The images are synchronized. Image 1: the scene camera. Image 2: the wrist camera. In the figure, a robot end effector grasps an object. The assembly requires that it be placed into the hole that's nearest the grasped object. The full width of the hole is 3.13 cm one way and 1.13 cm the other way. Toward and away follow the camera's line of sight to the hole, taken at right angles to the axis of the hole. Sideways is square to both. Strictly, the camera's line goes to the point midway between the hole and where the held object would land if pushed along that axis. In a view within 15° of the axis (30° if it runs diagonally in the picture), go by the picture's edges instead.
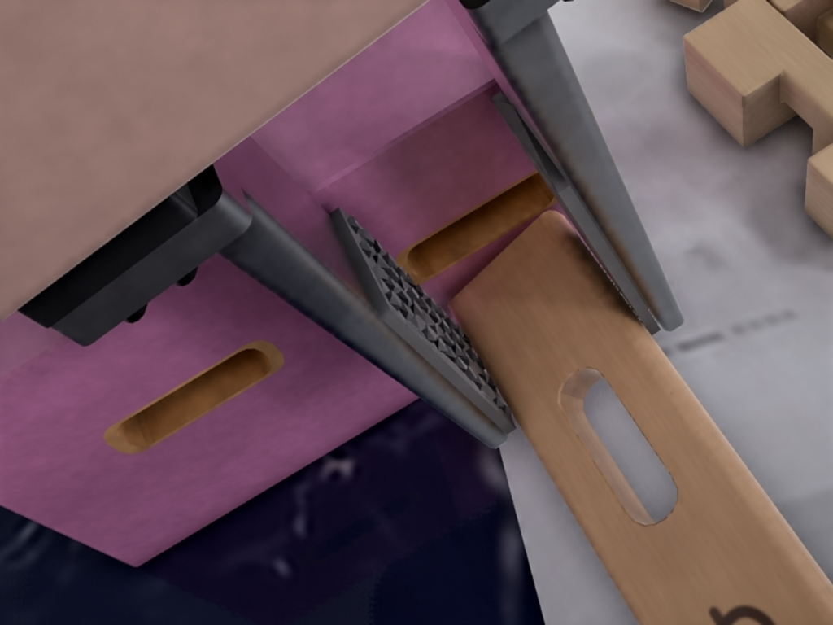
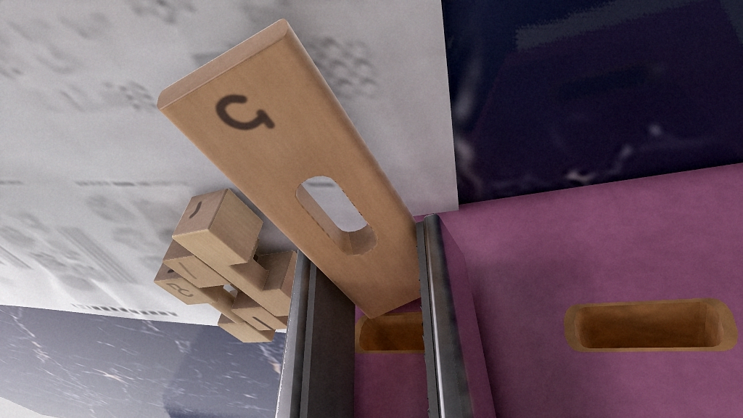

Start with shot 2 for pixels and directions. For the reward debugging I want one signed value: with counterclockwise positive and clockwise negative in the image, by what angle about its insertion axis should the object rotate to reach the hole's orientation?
-23°
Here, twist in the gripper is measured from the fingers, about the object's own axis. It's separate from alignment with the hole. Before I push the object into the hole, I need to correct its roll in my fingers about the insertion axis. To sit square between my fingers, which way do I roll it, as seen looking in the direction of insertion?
Clockwise
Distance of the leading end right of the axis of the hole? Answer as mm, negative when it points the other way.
8
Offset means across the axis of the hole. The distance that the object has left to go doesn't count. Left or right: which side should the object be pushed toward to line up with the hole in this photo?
left
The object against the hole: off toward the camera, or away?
away
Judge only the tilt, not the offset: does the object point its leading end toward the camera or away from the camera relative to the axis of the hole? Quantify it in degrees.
1 degree away
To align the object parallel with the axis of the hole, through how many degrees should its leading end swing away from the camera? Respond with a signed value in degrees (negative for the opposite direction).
-1
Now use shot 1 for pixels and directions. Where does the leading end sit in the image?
(506, 263)
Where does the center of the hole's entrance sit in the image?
(481, 225)
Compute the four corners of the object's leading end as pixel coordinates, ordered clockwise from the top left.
(441, 306), (547, 206), (571, 219), (467, 316)
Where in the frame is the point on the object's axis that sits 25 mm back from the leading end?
(569, 359)
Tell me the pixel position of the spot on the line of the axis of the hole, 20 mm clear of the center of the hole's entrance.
(534, 303)
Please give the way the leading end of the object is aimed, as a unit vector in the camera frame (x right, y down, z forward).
[-0.42, -0.73, 0.54]
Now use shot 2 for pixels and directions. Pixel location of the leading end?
(405, 291)
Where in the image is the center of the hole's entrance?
(405, 332)
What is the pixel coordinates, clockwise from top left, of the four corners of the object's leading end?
(362, 298), (443, 261), (452, 284), (367, 322)
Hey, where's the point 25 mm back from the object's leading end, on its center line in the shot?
(371, 249)
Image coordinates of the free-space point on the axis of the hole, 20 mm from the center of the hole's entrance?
(377, 300)
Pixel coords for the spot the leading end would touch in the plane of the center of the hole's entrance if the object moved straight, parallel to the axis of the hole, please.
(408, 294)
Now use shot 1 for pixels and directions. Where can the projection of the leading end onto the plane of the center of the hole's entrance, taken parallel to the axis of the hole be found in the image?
(501, 256)
